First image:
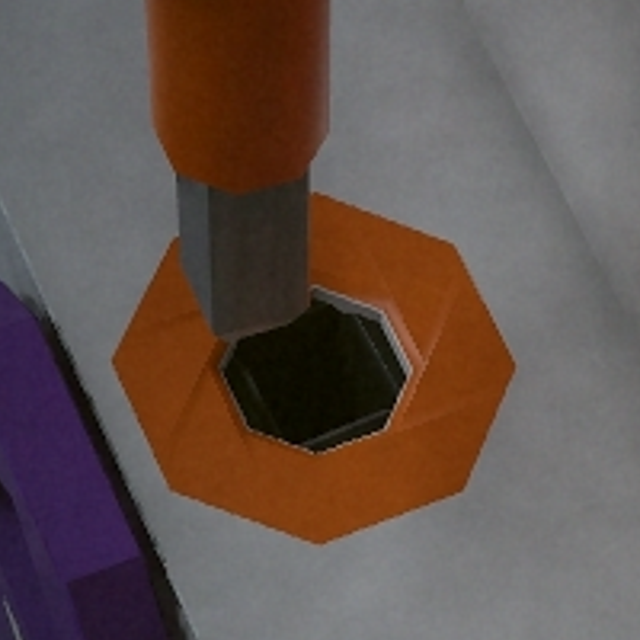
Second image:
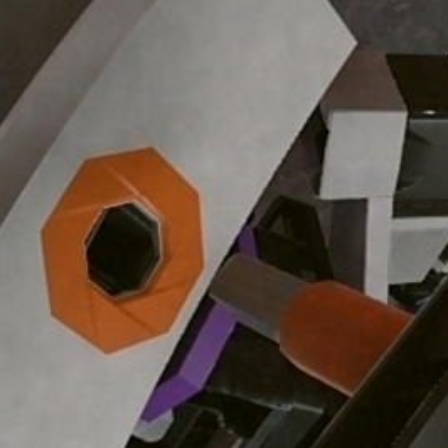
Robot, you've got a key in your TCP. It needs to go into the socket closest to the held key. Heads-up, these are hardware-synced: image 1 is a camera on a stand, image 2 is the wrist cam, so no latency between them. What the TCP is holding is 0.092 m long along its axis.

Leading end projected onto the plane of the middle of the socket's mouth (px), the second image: (161, 267)
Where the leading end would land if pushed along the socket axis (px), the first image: (238, 407)
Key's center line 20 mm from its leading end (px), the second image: (304, 319)
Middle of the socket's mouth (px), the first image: (317, 363)
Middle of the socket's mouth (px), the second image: (127, 250)
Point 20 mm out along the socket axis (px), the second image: (200, 264)

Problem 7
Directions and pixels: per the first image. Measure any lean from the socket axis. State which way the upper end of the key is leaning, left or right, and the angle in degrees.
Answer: Left, 3 degrees

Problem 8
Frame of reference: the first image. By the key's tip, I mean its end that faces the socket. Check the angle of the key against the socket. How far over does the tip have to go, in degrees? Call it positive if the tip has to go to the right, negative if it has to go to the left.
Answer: -3°

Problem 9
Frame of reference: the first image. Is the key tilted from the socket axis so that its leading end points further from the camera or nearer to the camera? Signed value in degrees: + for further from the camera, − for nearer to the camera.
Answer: -9

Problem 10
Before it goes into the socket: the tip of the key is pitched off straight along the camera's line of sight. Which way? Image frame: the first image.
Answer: Toward the lens
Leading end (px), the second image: (228, 281)

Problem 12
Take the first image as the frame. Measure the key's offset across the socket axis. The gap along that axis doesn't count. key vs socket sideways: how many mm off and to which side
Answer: 6.3 mm, left
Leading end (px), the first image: (245, 308)
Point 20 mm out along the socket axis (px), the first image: (329, 252)

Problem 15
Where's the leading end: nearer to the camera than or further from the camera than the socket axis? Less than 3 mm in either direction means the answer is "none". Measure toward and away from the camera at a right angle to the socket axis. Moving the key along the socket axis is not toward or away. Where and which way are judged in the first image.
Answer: Nearer

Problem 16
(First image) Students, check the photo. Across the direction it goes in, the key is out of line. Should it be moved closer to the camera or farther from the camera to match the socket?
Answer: Farther
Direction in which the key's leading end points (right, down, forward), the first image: [-0.18, 0.60, 0.78]
